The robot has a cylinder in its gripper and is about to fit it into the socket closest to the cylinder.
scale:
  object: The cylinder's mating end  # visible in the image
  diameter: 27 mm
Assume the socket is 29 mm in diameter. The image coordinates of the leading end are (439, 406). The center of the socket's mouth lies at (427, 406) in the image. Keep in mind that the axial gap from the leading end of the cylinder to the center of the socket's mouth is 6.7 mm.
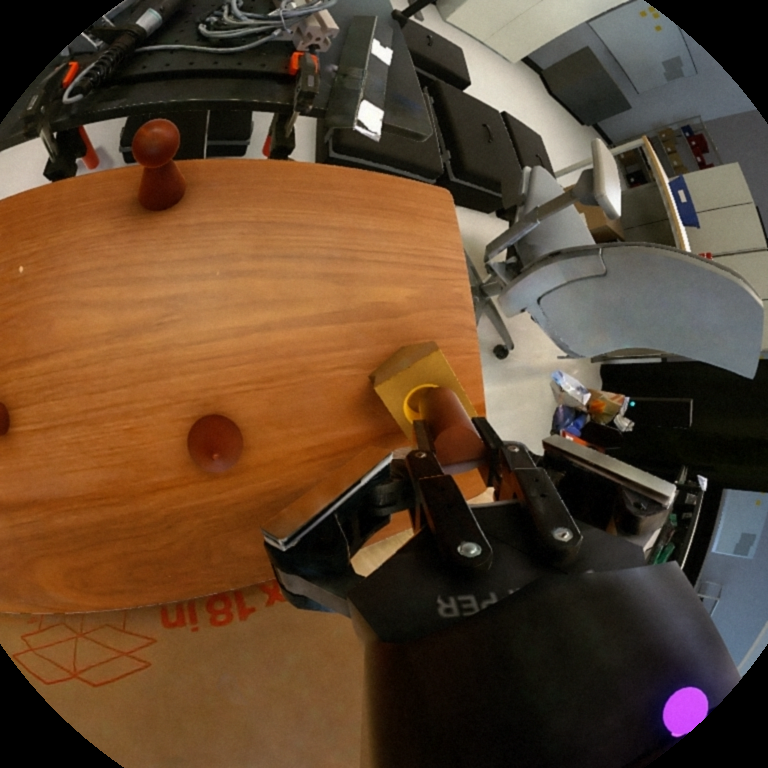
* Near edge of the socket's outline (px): (421, 387)
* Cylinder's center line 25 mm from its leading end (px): (444, 420)
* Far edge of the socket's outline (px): (433, 425)
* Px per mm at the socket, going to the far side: 1.4
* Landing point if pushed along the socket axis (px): (437, 402)
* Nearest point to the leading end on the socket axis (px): (428, 410)
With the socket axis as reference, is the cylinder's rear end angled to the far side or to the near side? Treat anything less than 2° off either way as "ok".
ok
